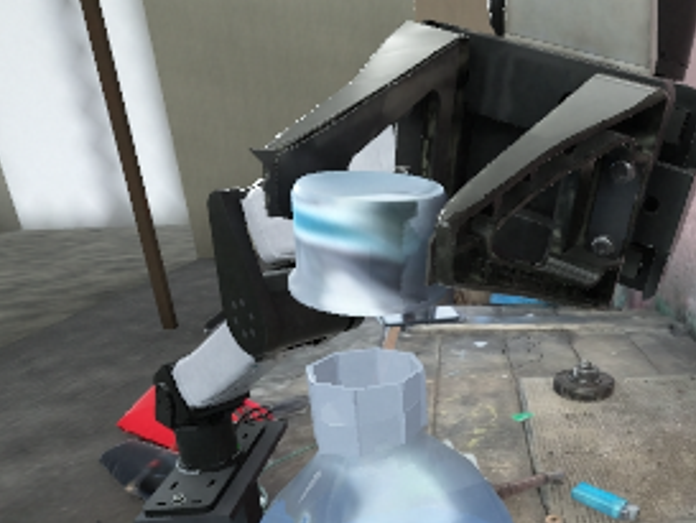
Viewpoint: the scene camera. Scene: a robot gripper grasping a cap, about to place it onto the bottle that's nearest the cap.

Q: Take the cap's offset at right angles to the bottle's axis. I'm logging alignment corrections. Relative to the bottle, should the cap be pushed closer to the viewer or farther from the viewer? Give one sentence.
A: It should be pushed farther from the viewer.
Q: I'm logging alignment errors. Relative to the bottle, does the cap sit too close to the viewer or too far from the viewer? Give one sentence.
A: It sits too close to the viewer.
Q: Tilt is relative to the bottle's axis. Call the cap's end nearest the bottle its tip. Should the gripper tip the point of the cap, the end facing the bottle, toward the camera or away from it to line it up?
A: Toward the camera
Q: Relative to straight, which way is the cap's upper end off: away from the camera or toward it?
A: Its upper end is off toward the camera.
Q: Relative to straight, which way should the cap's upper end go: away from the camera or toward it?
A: Its upper end should go away from the camera.
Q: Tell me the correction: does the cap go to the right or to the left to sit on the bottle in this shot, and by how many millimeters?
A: To the left, 3.2 millimeters
